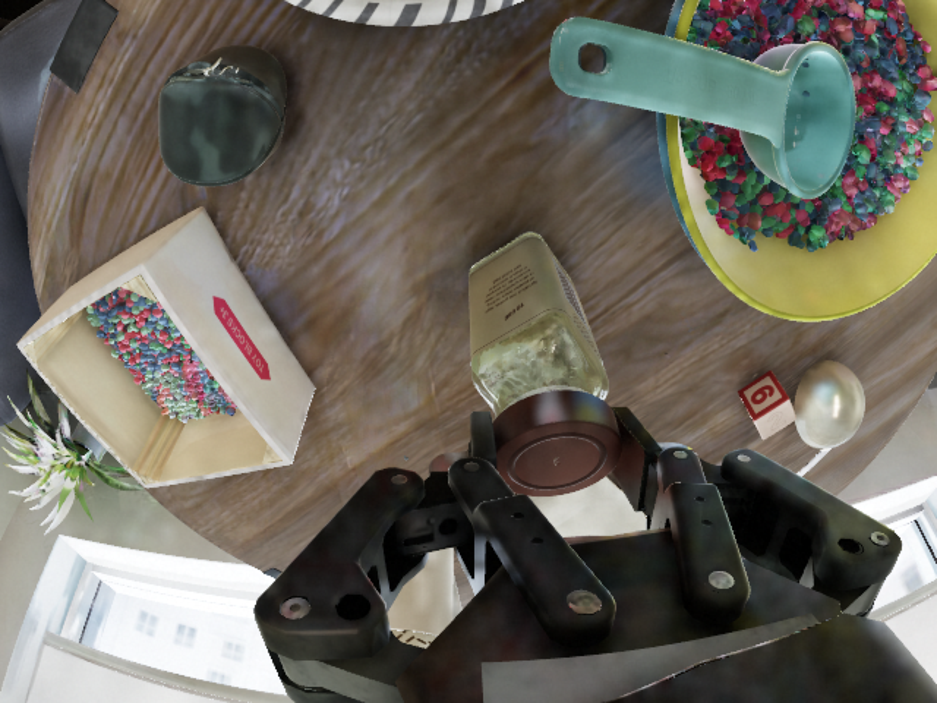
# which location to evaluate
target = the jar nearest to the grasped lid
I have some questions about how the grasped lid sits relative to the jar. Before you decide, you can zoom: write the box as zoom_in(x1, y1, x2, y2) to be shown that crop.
zoom_in(440, 300, 670, 530)
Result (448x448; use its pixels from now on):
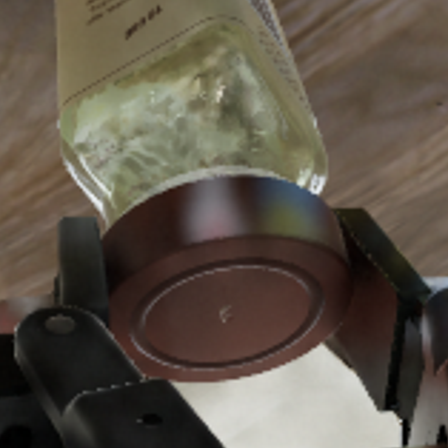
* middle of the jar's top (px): [215, 244]
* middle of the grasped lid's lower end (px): [217, 260]
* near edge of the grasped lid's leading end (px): [201, 177]
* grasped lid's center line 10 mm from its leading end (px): [225, 306]
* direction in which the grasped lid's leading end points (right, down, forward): [-0.03, -0.68, 0.73]
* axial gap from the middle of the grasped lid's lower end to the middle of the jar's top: 3.8 mm
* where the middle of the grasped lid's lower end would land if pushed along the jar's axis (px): [214, 244]
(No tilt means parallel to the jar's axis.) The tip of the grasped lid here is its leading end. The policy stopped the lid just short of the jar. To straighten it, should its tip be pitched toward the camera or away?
Its tip should be pitched away from the camera.
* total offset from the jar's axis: 0.2 mm
